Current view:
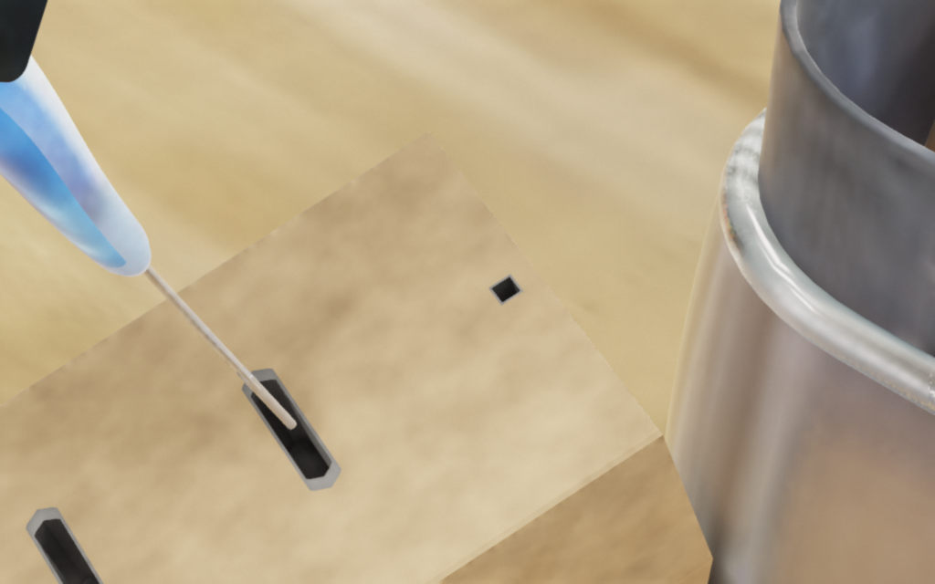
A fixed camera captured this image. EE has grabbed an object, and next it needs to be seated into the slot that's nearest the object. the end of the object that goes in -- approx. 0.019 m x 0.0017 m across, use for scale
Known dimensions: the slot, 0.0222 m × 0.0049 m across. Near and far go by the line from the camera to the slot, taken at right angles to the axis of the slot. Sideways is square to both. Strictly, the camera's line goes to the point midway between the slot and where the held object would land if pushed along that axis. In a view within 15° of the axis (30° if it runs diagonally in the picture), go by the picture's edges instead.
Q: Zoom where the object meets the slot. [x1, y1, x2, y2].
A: [30, 134, 480, 584]
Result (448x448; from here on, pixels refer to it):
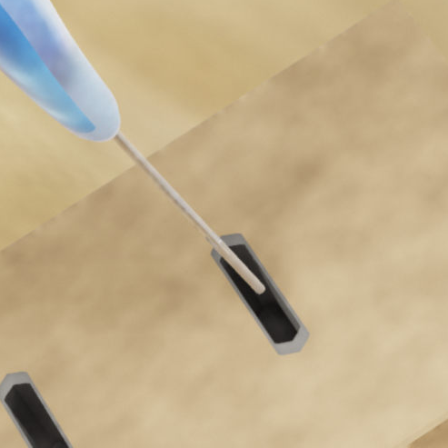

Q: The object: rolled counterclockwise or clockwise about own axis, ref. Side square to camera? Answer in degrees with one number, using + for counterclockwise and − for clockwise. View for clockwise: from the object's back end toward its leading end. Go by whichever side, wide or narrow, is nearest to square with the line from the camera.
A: 0

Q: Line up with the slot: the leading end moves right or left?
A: right

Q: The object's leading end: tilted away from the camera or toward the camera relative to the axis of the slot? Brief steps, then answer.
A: If it were straight, the object would be seen about 36° from end-on
It's seen about 31° from end-on
Its back end leans 36 - 31 = 5° toward the camera, so its leading end points away from the camera
Answer: away

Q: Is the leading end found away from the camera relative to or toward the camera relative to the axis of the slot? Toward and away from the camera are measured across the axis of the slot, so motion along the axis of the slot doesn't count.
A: away

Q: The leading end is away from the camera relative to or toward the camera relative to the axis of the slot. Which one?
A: away

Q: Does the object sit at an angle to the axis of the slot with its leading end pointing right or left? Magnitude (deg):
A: right, 7°

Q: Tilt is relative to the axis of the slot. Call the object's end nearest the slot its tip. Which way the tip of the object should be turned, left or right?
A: It should be turned to the left.

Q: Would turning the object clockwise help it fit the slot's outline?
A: Yes.

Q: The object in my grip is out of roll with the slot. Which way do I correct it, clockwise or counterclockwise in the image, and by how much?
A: Clockwise, by 8°.

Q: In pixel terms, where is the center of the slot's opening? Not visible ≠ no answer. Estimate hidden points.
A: (259, 293)

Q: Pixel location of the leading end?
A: (231, 258)

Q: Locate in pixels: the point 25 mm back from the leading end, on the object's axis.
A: (172, 196)

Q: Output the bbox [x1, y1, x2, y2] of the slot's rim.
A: [221, 244, 298, 343]

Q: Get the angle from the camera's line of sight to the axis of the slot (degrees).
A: 35°

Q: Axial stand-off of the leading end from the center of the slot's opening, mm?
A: 8.7 mm

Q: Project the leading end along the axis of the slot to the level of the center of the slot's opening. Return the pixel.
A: (247, 285)

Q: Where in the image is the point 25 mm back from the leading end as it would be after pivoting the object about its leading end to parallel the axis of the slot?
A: (183, 176)
